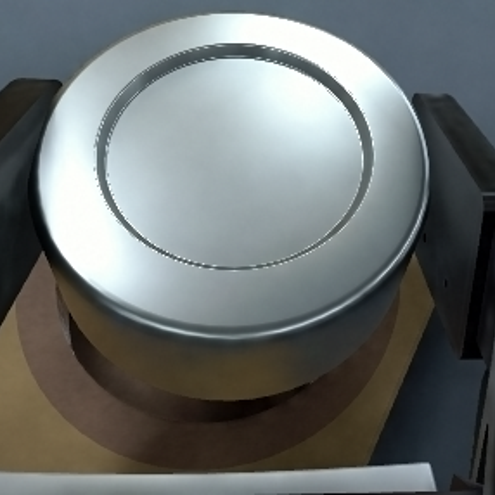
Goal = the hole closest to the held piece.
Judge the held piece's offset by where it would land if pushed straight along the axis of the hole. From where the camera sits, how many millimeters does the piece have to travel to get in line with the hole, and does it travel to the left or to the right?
3.7 mm, to the left

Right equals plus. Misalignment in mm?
3.7 mm

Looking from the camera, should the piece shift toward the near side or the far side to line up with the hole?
Far side

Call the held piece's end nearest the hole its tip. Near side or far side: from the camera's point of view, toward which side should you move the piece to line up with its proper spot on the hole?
Far side
